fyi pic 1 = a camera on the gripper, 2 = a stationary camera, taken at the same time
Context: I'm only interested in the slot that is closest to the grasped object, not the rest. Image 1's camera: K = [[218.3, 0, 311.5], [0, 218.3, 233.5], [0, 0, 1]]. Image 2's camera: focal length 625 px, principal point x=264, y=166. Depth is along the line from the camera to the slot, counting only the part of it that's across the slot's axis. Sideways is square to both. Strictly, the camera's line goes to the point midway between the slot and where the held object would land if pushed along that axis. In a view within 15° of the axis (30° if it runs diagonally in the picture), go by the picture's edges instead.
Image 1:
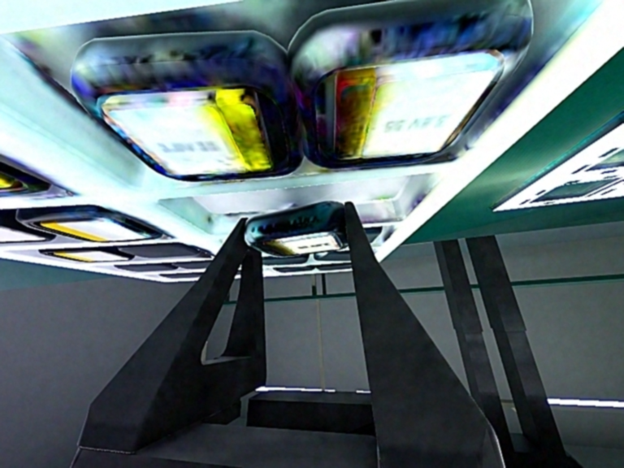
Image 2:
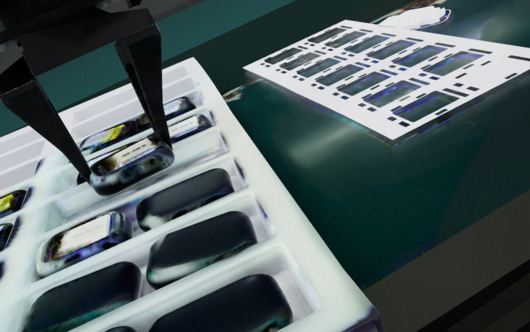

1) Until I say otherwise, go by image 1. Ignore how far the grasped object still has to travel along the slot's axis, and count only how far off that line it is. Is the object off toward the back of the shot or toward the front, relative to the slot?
Toward the back
